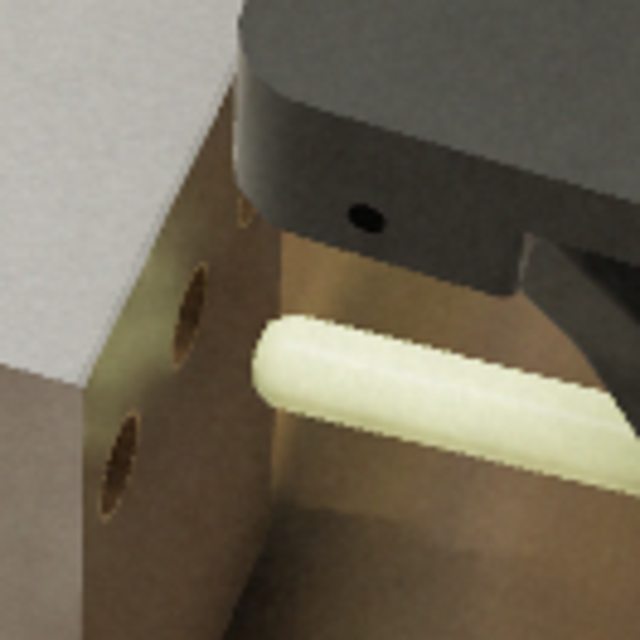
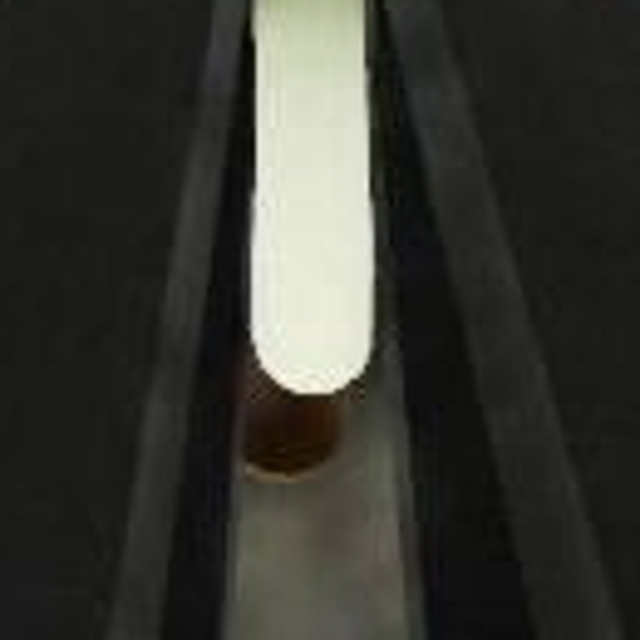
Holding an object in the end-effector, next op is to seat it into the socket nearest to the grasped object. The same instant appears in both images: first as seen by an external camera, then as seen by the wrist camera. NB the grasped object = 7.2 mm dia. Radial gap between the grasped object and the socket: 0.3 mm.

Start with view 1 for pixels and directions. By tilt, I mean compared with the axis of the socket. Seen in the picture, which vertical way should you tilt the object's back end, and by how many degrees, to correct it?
Down, 2°
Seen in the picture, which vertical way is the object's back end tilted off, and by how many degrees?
Up, 2°
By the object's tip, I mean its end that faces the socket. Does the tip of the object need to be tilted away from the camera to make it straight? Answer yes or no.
no
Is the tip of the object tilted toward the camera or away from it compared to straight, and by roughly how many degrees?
Away from the camera, 3°
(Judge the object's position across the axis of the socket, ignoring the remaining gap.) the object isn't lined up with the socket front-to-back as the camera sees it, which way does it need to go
back, away from the camera
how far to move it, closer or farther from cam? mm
farther, 1.2 mm
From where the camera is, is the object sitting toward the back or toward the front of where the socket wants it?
front
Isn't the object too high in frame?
No
